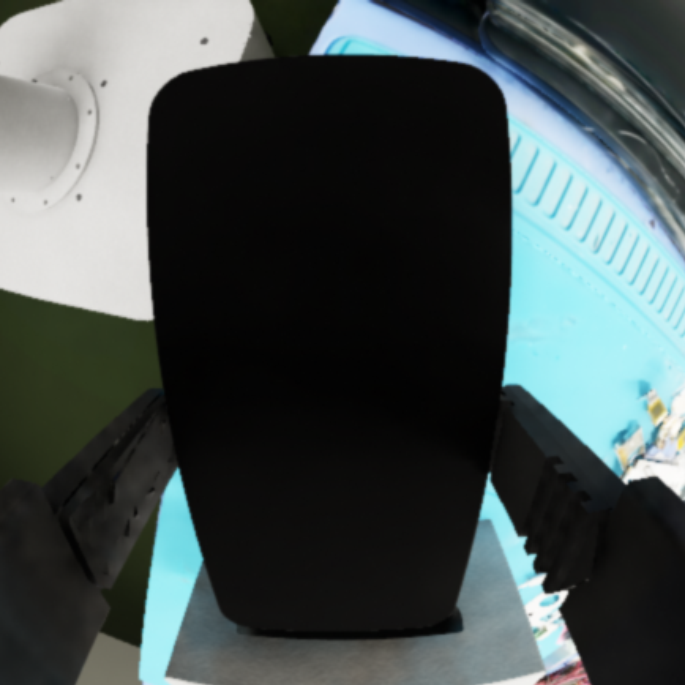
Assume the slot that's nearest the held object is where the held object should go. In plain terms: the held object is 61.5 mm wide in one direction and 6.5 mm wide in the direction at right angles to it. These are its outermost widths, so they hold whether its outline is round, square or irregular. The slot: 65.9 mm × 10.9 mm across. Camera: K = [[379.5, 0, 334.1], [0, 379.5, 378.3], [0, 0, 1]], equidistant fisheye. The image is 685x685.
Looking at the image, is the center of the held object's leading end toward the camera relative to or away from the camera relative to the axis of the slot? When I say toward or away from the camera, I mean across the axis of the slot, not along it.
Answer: toward

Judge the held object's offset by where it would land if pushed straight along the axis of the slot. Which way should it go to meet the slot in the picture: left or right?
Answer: Right

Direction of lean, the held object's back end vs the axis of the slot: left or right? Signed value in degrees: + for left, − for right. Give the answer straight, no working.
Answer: -0.6

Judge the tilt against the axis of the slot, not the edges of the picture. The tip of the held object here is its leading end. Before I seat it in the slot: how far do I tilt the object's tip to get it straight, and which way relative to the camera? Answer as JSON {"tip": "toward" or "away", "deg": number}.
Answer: {"tip": "away", "deg": 6.3}

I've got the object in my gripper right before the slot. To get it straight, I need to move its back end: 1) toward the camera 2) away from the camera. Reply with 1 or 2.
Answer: 1

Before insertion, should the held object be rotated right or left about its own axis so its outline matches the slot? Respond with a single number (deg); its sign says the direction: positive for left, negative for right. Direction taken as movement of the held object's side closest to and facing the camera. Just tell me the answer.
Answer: 1.0
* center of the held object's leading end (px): (337, 624)
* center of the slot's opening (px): (350, 624)
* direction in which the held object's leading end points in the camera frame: [0.02, 0.95, 0.31]
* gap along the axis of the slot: 0.66 cm
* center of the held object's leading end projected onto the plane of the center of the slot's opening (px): (338, 635)
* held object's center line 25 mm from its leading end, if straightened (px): (334, 573)
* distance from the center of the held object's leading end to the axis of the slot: 0.51 cm
